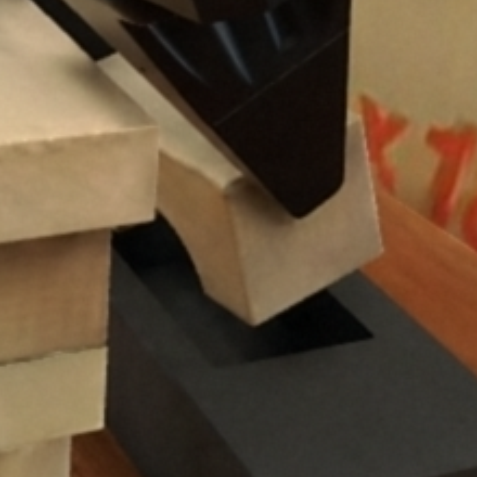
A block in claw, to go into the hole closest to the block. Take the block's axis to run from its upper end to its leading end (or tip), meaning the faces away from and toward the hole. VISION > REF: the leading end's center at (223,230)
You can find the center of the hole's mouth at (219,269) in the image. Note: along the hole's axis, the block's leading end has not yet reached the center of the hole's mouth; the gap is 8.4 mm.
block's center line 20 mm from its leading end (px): (204,139)
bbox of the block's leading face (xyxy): [79, 149, 385, 329]
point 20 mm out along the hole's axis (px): (227,175)
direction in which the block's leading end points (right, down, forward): [0.18, 0.89, 0.43]
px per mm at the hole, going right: 5.2
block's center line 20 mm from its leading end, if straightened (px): (231,133)
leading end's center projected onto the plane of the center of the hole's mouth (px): (220,269)
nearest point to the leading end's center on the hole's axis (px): (222,230)

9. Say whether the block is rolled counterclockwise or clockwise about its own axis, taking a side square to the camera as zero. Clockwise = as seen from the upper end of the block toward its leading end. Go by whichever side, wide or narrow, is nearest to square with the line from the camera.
counterclockwise

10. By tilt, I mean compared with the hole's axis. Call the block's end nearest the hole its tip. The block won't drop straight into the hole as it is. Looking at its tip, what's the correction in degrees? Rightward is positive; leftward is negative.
-14°

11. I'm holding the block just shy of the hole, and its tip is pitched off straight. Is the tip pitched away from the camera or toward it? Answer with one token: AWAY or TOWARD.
AWAY

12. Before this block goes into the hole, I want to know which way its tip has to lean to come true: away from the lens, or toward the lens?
Toward the lens

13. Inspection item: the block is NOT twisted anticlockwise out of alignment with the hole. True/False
False
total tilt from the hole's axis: 15 degrees
